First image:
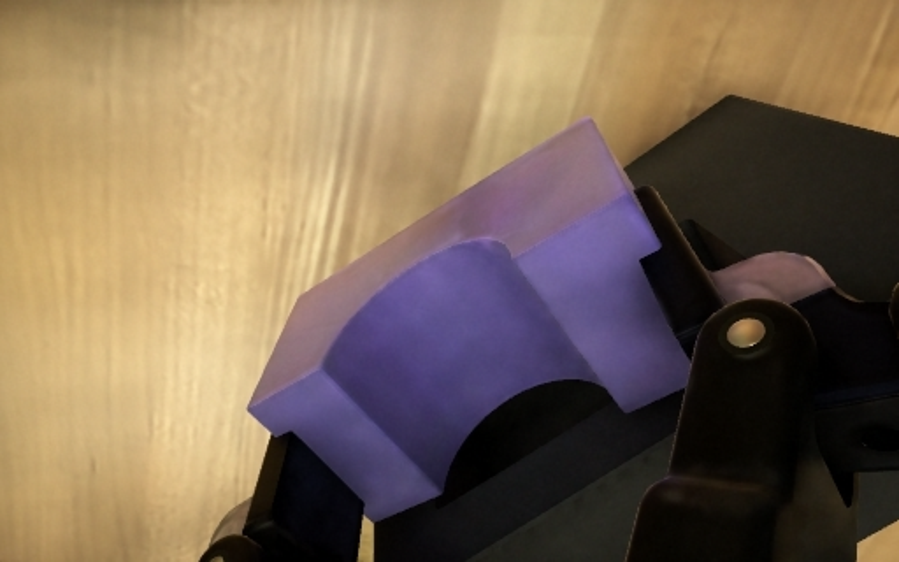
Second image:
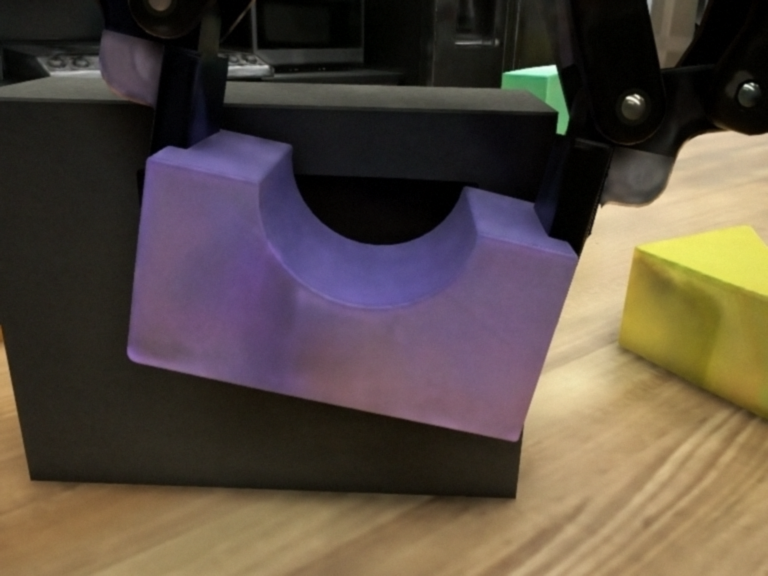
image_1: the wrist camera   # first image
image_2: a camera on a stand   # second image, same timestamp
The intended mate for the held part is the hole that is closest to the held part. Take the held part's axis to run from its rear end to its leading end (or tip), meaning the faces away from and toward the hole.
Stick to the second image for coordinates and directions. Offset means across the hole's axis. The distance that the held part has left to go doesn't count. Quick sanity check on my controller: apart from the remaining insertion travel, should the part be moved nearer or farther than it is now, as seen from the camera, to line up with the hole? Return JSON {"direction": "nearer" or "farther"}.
{"direction": "farther"}
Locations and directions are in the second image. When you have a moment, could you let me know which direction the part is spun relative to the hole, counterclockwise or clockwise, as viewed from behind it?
Clockwise
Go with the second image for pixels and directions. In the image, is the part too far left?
No
